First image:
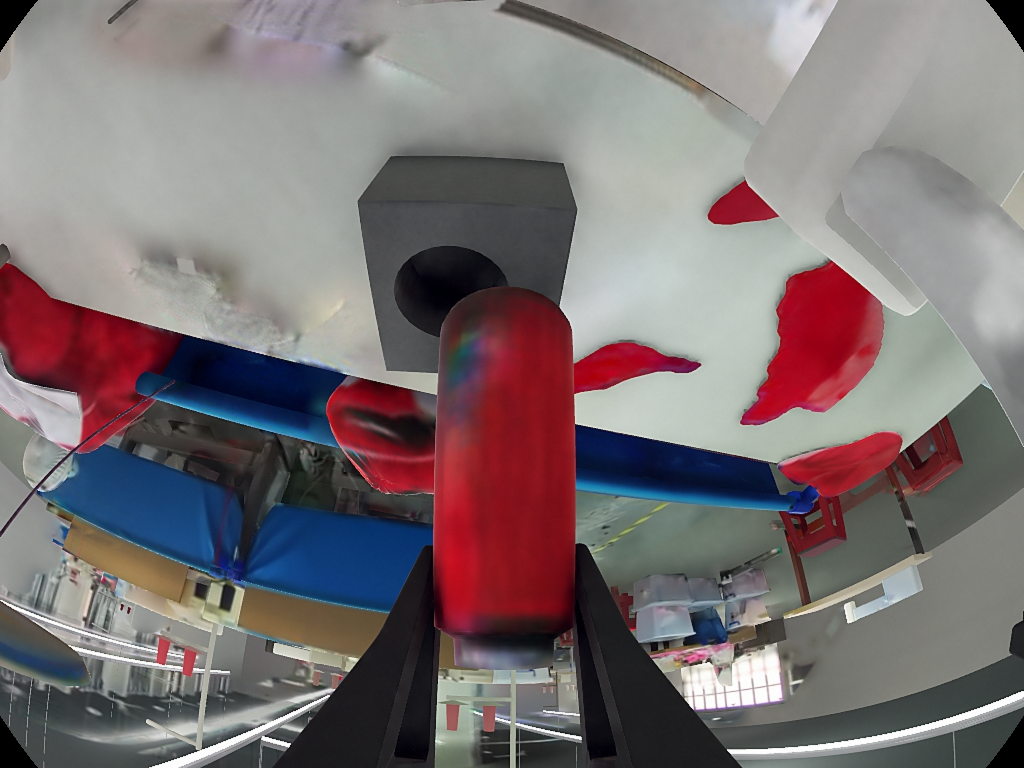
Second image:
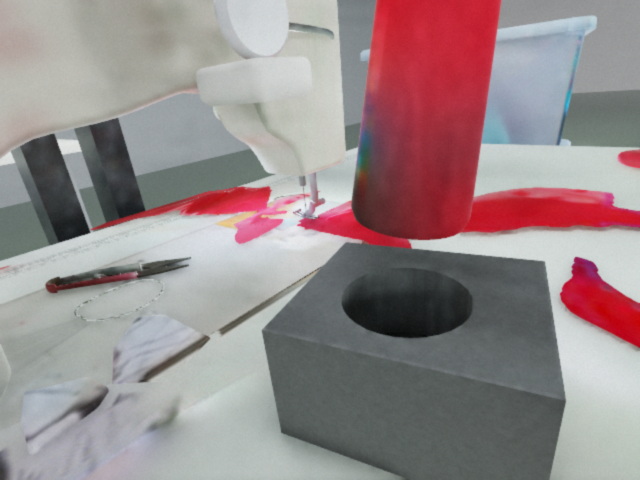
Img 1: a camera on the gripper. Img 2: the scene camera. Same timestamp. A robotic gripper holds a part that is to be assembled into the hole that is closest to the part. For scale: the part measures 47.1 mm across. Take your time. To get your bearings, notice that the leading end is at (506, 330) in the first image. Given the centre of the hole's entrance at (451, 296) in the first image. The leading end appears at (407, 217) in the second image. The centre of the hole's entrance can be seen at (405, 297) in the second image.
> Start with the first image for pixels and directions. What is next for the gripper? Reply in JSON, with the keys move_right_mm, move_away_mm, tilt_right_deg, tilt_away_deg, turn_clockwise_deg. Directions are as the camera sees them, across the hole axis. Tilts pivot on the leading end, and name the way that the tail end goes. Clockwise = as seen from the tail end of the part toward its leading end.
{"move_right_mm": -22.5, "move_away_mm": 5.5, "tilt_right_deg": -1, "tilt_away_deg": -7, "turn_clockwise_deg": 0}
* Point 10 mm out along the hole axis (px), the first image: (448, 311)
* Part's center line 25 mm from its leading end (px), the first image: (505, 388)
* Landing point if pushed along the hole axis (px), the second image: (408, 269)
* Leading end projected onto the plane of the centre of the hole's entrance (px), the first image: (507, 291)
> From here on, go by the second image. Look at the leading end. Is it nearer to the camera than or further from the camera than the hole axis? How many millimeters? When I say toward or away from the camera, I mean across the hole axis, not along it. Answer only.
23.1 mm further
